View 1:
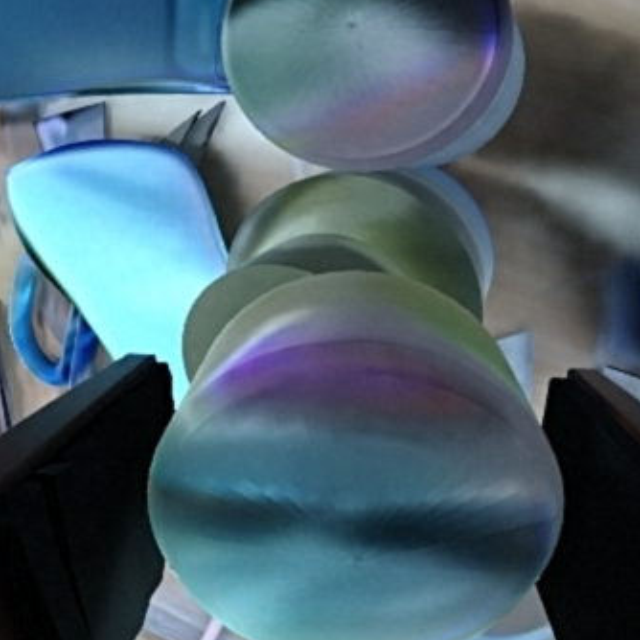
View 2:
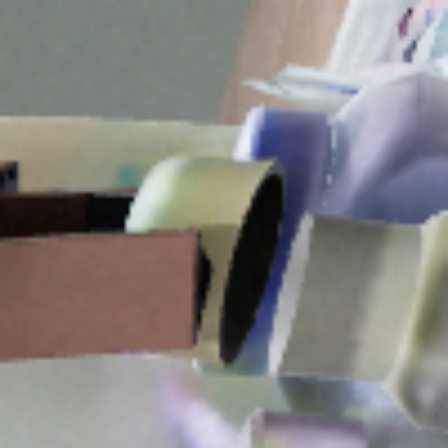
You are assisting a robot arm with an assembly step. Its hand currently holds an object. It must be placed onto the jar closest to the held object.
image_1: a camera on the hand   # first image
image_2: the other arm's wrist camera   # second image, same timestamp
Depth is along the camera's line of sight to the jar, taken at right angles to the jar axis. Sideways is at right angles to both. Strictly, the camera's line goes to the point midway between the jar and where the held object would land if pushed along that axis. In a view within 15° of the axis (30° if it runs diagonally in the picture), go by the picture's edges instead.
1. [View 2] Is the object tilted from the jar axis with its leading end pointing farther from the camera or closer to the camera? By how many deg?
15° closer

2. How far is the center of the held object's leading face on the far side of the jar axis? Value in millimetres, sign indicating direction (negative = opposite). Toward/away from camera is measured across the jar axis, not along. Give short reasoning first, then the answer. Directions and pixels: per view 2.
View 2: leading end at [252, 263], jar at [289, 293]
View 1: leading end at [356, 440], jar at [286, 380]
Let g be the gap along the axis, d the offset away from view 2's camera, and s the offset downward in view 2
s ≈ -6.3 mm
In view 2 it looks 8.6 mm out along the axis: 0.99 g + 0.1 d = 8.6
In view 1 it looks 0.1 mm out along the axis: 0.61 g - 0.6 d - 0.51 s = 0.1
Solving: g = 7.4 mm, d = 12.7 mm
=> 12.7

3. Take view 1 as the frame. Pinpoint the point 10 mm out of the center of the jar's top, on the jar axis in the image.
[258, 413]

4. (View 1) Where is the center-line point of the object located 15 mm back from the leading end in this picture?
[354, 512]

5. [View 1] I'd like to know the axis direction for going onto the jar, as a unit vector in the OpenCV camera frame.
[0.34, -0.42, 0.84]

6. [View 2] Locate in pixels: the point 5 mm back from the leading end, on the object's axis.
[228, 261]

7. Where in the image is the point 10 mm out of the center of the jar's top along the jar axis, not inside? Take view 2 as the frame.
[238, 289]

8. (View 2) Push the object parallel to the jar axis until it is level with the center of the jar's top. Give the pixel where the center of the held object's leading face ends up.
[288, 266]

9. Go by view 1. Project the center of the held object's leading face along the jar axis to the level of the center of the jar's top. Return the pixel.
[370, 413]
